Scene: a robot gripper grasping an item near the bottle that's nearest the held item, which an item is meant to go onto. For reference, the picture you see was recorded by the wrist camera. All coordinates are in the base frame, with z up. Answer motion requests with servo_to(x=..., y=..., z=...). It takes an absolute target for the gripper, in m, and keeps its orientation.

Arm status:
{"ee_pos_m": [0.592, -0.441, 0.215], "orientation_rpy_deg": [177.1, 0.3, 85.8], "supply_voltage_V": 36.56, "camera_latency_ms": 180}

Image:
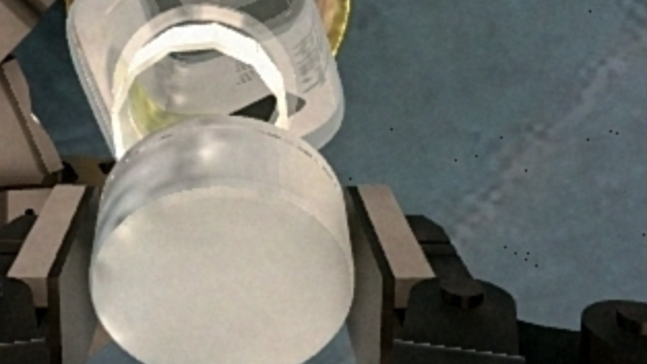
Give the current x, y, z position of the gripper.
[0.592, -0.441, 0.215]
